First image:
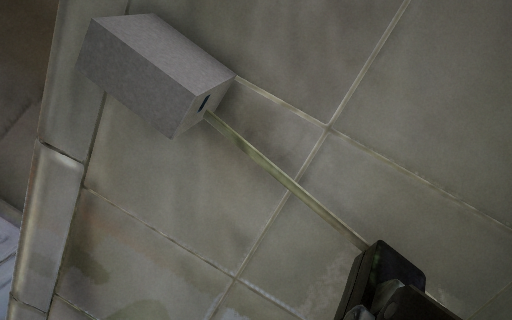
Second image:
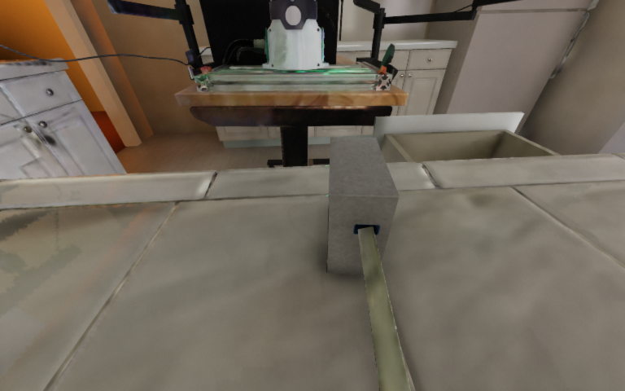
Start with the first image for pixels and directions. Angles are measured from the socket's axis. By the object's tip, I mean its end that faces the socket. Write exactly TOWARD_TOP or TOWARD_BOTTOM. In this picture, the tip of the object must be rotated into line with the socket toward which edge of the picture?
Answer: TOWARD_BOTTOM
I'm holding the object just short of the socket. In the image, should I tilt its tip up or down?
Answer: Down
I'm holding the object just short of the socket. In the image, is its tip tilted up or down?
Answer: Up
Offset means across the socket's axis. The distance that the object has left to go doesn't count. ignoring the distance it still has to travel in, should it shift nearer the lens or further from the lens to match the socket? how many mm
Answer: further from the lens, 2.6 mm
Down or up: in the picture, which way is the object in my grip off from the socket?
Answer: down
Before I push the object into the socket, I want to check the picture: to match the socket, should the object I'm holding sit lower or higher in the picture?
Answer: higher
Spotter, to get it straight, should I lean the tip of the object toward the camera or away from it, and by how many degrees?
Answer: Toward the camera, 5°
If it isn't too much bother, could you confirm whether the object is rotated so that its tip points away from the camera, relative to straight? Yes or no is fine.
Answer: Yes
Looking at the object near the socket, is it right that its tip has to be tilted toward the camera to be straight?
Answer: Yes
